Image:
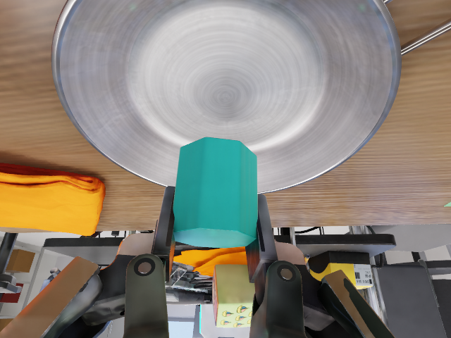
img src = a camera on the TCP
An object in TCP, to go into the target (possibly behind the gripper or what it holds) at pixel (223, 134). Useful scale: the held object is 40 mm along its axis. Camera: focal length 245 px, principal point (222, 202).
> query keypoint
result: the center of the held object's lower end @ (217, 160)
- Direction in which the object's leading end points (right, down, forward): [0.04, -0.94, 0.35]
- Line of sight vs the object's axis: 60°
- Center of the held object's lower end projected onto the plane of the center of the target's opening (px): (217, 149)
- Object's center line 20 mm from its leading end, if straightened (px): (216, 196)
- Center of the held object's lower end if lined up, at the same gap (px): (223, 146)
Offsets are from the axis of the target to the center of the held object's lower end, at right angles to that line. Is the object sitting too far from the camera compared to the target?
Yes
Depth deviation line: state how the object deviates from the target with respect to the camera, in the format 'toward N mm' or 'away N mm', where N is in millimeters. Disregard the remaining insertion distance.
away 12 mm
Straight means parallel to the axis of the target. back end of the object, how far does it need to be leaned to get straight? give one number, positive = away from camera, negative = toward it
-3°
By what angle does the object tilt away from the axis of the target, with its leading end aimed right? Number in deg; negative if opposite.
1
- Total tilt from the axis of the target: 3°
